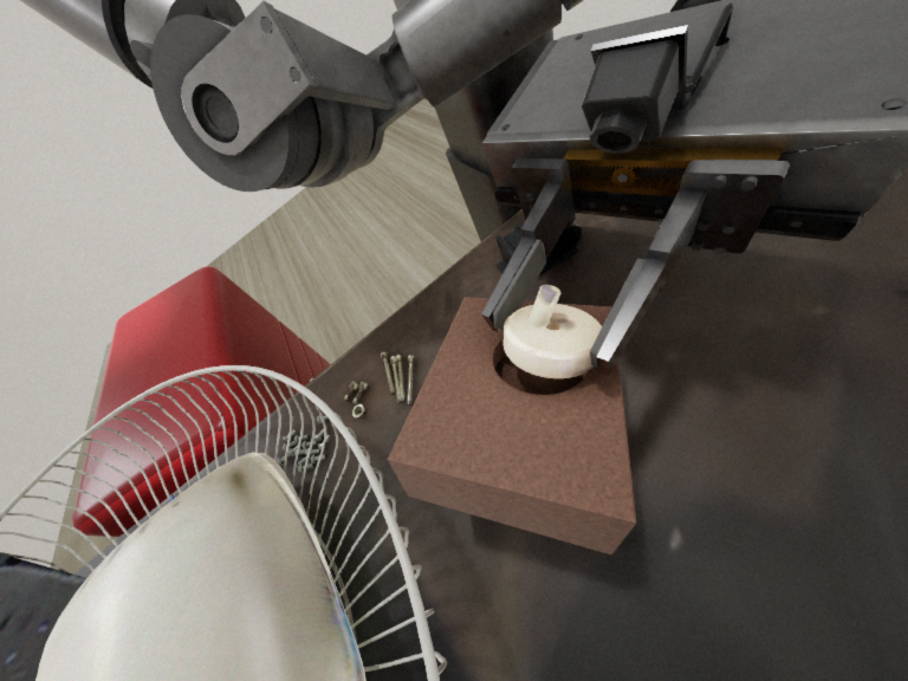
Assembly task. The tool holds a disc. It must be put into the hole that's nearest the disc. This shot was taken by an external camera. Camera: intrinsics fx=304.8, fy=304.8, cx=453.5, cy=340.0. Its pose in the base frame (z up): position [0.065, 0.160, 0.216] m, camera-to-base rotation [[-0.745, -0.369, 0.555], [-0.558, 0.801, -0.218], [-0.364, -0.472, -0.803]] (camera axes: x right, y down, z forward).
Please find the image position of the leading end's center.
(549, 348)
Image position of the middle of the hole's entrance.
(538, 357)
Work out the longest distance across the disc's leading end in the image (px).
96
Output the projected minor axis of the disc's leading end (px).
55
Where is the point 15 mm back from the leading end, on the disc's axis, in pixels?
(553, 320)
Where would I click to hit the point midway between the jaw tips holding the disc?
(541, 340)
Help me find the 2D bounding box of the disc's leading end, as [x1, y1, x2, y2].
[503, 323, 599, 380]
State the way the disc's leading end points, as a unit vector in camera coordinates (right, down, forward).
[0.07, 0.81, 0.59]
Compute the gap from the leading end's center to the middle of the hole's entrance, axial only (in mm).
5
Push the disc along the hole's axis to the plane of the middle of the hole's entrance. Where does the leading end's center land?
(548, 356)
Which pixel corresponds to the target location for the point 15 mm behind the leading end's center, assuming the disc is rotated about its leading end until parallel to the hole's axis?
(552, 322)
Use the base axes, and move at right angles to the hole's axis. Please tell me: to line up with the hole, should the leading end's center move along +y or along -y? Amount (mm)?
3 mm +y
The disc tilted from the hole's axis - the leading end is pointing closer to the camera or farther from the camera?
closer
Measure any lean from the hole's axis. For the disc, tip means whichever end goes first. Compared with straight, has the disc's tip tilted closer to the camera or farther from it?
Closer to the camera.
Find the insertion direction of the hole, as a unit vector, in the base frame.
[0.00, 0.38, -0.93]
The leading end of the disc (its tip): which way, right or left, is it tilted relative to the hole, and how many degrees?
Left, 2°
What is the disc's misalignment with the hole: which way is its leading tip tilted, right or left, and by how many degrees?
Left, 2 degrees
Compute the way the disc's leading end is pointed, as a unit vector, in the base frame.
[-0.02, 0.48, -0.88]
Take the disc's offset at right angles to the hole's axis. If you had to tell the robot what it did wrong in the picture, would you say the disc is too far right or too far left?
I'd say it's too far right.
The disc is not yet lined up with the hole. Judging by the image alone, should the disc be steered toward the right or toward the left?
Toward the left
